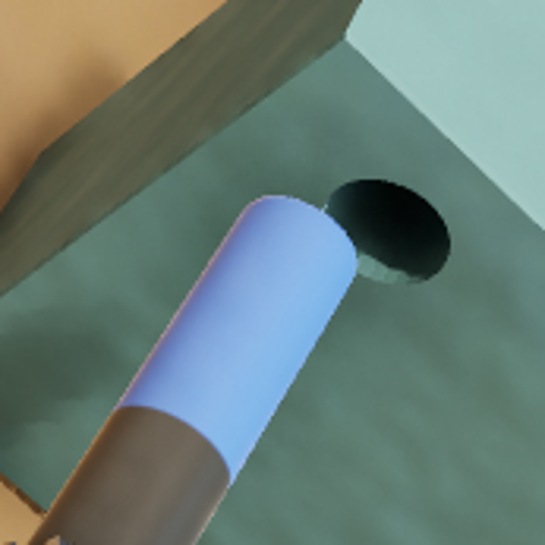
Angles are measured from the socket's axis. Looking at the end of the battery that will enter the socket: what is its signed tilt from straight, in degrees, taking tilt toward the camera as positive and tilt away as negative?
8°
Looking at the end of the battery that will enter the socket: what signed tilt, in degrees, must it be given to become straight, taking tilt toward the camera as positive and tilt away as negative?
-8°
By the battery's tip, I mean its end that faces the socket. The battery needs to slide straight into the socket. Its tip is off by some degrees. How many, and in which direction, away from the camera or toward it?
8 degrees, toward the camera.
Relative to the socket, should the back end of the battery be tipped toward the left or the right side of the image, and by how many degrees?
Toward the right side, 4 degrees
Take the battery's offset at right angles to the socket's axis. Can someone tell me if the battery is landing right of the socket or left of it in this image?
It's landing left of it.
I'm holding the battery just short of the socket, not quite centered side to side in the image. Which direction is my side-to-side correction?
Rightward.
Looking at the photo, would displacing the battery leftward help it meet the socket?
No
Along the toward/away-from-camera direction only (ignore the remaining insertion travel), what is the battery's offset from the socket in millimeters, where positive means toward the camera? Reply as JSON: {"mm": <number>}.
{"mm": 3.7}
